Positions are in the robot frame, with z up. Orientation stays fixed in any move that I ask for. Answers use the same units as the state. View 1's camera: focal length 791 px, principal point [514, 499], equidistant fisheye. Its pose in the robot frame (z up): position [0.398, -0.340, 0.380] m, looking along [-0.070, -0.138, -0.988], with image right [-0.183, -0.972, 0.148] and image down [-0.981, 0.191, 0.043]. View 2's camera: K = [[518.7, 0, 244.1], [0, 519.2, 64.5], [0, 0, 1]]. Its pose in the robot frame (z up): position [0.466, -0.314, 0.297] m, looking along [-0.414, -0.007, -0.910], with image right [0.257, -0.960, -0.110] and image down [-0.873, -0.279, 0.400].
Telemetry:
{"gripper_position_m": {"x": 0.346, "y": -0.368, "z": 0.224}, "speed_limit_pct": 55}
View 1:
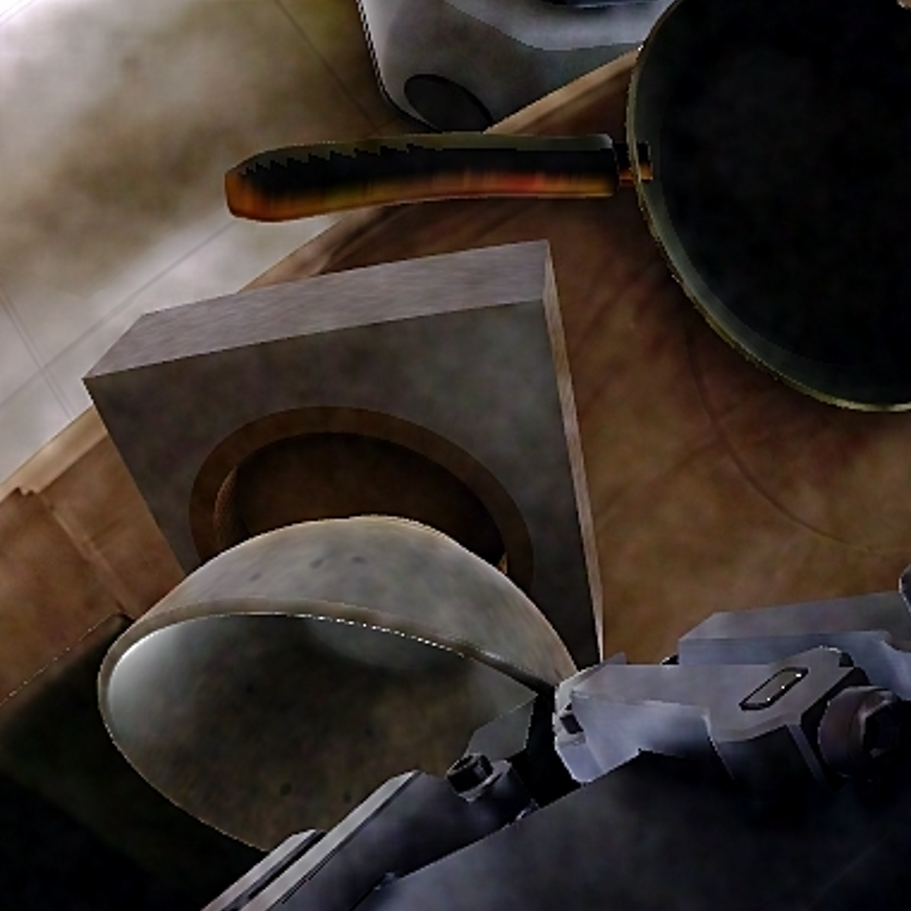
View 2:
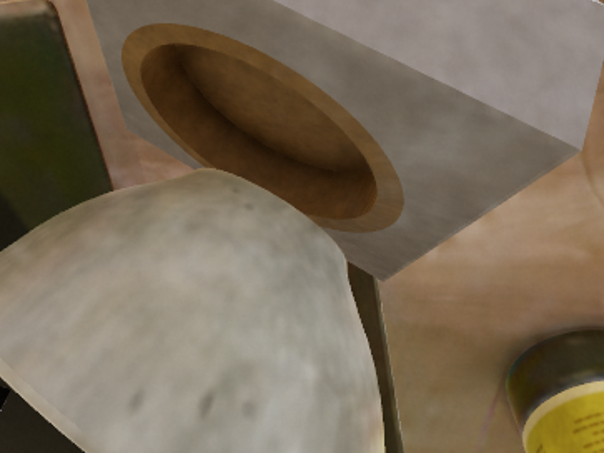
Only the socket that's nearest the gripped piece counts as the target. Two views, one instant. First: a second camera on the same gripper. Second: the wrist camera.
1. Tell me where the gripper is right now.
{"x": 0.346, "y": -0.368, "z": 0.224}
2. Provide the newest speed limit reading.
55%
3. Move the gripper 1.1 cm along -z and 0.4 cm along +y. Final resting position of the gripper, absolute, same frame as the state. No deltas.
{"x": 0.346, "y": -0.364, "z": 0.213}
